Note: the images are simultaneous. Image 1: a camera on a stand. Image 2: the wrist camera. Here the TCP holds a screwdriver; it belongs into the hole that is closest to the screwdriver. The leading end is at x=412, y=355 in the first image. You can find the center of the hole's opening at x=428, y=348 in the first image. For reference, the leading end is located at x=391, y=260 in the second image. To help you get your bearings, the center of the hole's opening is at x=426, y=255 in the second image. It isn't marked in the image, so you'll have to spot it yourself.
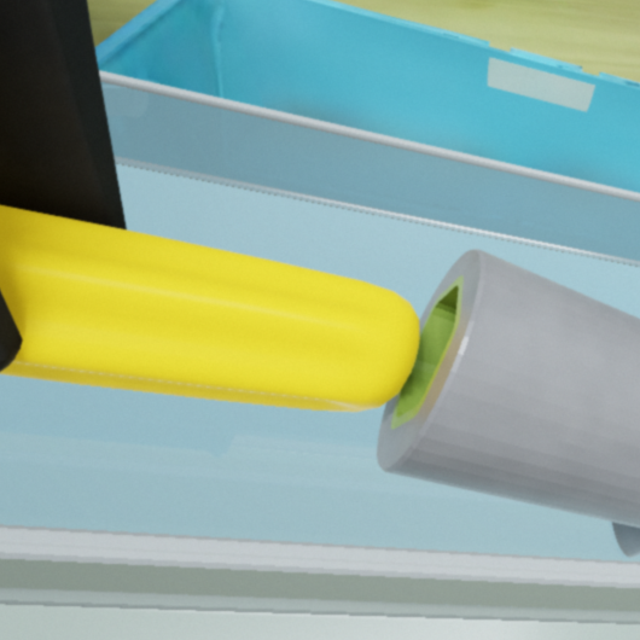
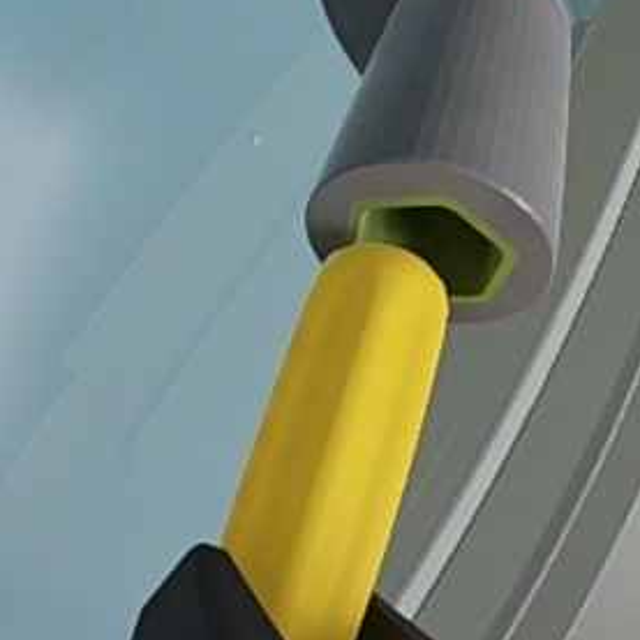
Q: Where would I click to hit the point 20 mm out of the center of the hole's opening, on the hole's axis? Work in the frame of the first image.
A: x=282, y=301

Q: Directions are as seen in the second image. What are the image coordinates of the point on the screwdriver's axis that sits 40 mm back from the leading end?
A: x=291, y=575

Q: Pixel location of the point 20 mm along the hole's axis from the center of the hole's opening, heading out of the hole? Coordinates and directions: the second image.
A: x=386, y=399

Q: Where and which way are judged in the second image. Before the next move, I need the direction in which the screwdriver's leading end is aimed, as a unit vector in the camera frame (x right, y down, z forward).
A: [0.28, -0.84, 0.47]

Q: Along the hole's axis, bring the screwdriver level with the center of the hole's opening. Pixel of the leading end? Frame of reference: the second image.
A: x=392, y=256

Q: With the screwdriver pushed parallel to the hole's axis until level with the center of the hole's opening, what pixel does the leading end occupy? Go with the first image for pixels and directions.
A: x=417, y=357

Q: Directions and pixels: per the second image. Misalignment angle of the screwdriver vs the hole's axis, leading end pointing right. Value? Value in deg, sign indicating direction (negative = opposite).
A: 0

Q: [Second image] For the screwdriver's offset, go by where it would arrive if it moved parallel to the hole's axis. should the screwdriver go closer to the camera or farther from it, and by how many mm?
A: closer to the camera, 2.1 mm

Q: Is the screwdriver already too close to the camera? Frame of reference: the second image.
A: No

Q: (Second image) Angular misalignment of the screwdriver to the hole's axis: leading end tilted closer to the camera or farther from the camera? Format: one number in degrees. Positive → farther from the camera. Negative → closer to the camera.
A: -8

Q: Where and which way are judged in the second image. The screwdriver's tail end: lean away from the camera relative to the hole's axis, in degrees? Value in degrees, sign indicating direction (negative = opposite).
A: +8
